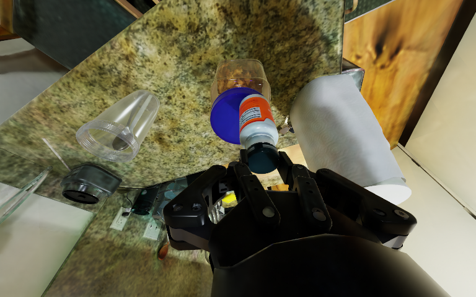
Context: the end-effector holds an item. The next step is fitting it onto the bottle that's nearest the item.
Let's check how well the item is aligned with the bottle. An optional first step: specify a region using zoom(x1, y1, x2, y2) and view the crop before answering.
zoom(210, 90, 310, 190)
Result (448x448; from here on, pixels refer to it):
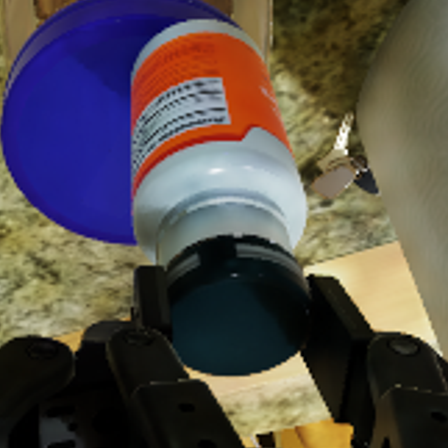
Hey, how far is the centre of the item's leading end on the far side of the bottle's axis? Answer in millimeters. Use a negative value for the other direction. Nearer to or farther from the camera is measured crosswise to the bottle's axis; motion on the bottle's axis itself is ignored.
1
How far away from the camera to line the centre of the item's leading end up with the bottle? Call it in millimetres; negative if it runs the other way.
-1
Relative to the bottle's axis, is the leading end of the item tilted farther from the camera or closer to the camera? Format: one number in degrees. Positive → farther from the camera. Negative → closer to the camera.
4
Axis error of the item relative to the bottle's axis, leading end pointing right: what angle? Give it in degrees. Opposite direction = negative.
0
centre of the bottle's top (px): [228, 283]
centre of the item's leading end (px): [230, 292]
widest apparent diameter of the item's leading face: 149 px
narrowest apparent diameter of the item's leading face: 104 px
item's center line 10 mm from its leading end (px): [234, 319]
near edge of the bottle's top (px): [221, 234]
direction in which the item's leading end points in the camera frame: [0.01, -0.66, 0.75]
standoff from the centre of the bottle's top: 3 mm
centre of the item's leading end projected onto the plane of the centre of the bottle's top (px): [229, 284]
